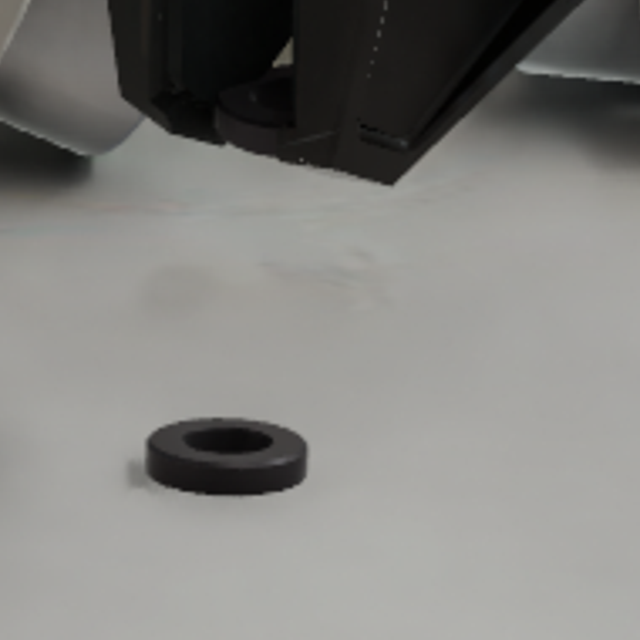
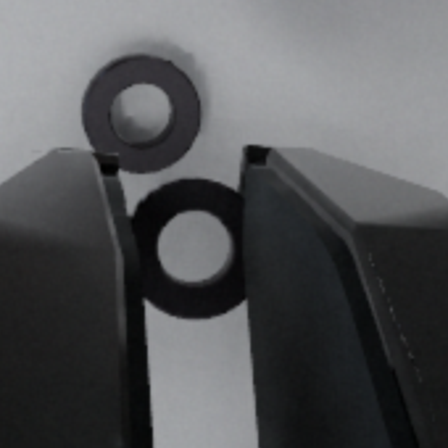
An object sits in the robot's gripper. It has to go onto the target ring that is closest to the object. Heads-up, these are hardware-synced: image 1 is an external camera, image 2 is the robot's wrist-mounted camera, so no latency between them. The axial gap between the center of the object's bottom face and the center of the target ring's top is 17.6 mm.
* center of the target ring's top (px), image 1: (227, 440)
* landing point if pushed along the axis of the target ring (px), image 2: (154, 185)
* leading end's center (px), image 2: (192, 244)
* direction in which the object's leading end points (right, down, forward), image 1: [0.01, 0.88, 0.47]
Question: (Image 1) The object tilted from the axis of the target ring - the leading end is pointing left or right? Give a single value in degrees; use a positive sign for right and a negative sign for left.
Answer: 1.8
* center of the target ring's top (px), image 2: (142, 115)
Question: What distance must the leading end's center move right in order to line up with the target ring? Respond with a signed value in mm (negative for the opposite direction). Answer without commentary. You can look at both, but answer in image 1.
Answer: -3.5
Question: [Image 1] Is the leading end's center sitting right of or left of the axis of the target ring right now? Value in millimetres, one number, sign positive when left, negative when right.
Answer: -3.5
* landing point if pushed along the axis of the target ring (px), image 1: (287, 419)
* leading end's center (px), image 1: (296, 128)
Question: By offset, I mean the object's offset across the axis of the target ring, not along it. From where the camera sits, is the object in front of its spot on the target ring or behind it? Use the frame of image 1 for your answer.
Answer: behind
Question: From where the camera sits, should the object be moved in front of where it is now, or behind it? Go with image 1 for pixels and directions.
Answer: in front
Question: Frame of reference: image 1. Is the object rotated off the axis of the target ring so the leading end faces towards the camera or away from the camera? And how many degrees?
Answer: 8.4° away
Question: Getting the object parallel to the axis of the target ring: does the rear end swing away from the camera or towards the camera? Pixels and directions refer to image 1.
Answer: away
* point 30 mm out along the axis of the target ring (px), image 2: (212, 207)
